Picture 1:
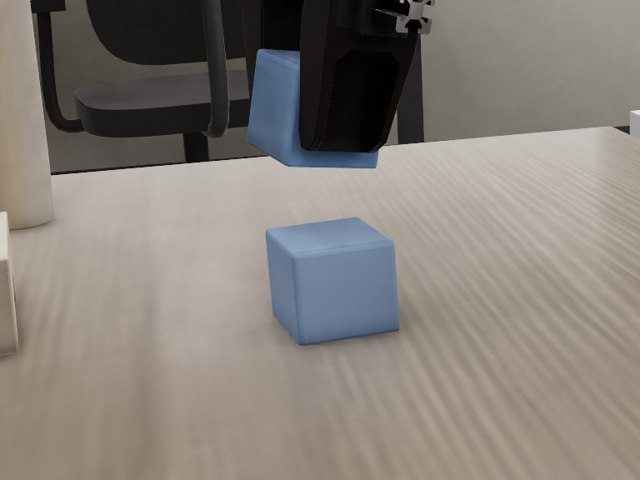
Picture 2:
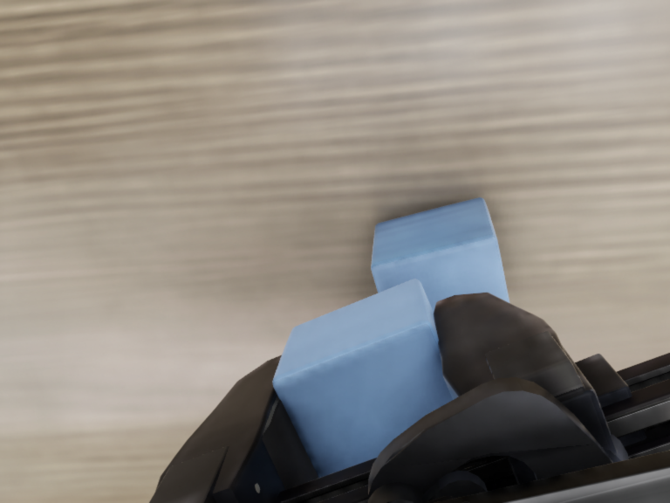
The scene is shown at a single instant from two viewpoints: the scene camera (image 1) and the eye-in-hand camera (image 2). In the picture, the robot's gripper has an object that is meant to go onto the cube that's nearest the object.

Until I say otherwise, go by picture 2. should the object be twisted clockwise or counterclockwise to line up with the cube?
clockwise
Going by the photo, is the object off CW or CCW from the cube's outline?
It's off 9.0° CCW.
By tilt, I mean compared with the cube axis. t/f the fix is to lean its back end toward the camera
false
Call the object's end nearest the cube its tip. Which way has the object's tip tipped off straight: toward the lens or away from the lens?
Away from the lens, by 10.6°.
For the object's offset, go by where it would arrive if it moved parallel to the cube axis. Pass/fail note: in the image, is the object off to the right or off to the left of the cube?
Off to the left
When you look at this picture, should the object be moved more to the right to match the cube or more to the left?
right
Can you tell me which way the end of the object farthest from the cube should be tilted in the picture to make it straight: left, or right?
Left
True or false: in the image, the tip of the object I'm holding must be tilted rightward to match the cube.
True
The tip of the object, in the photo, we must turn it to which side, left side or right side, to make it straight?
right
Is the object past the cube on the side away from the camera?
Yes
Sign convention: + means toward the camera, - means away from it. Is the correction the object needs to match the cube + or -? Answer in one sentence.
The correction is +.
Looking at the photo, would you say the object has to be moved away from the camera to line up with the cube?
No
